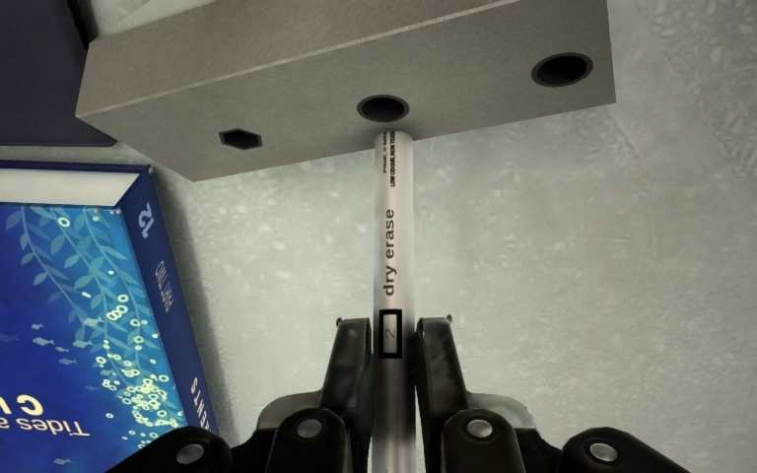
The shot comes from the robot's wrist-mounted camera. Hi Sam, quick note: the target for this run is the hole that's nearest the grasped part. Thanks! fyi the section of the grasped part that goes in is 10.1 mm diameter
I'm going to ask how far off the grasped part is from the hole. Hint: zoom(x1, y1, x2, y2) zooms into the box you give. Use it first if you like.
zoom(260, 40, 500, 280)
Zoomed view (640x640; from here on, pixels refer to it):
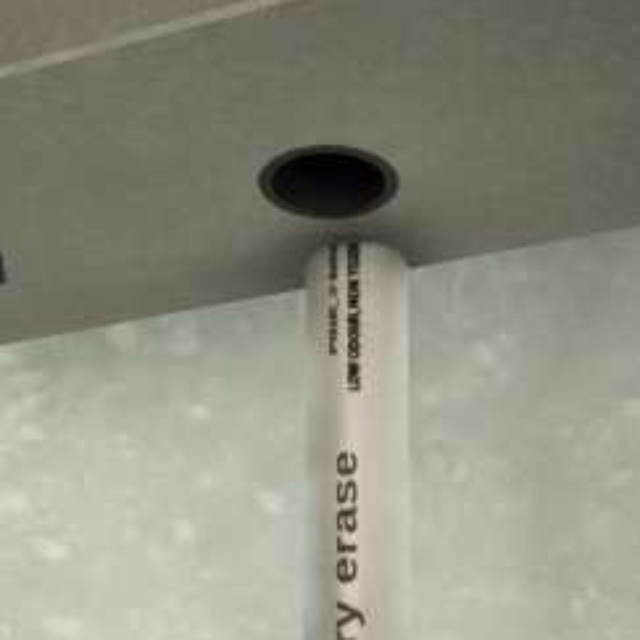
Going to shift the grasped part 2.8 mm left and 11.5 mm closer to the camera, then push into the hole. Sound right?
Yes. It's already straight, so go ahead.
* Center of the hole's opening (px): (328, 183)
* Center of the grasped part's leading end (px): (356, 260)
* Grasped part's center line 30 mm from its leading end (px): (356, 545)
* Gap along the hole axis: 2.0 mm
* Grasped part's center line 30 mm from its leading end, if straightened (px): (354, 544)
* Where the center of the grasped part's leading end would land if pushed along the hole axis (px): (356, 243)
